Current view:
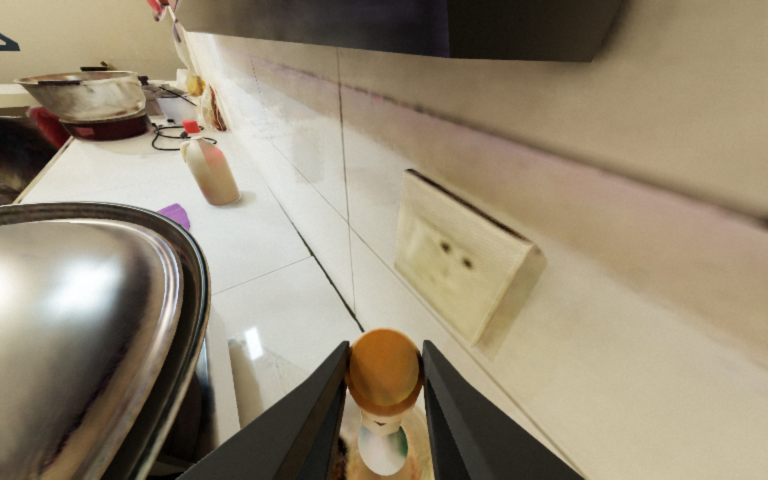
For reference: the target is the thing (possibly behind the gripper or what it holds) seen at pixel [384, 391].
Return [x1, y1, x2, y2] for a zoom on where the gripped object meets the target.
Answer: [330, 320, 480, 470]
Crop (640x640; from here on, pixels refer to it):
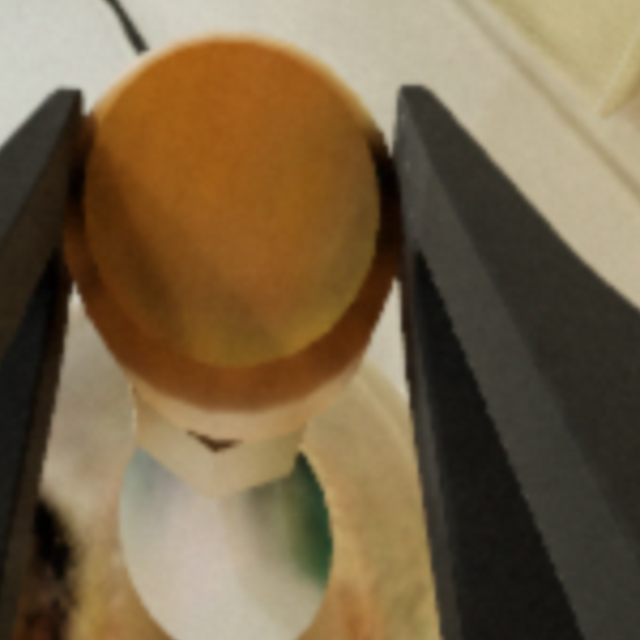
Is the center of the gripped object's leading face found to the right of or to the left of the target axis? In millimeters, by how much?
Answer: 0.0 mm
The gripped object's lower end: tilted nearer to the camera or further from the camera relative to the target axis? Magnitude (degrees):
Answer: 6.2 degrees further
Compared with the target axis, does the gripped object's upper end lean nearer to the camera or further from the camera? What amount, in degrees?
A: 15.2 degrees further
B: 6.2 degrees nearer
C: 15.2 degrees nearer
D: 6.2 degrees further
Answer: B
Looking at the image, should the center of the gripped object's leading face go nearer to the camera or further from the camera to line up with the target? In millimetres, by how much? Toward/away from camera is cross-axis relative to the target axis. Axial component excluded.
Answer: 1.7 mm nearer
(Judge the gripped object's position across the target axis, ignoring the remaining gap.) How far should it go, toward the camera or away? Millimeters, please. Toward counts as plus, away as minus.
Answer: +1.7 mm
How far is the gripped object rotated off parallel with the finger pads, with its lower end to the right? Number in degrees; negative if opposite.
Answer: -1.5
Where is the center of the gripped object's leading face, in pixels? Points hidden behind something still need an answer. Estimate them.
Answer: x=236, y=261
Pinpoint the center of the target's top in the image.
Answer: x=231, y=306
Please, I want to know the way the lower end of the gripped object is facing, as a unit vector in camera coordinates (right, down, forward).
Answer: [-0.03, 0.69, 0.73]
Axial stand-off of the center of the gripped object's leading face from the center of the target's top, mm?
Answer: 9.8 mm
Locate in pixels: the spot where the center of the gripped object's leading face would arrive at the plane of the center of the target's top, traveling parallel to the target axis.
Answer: x=233, y=290
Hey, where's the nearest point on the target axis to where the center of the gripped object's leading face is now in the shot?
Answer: x=234, y=277
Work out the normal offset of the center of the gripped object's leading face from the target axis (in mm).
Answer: 1.7
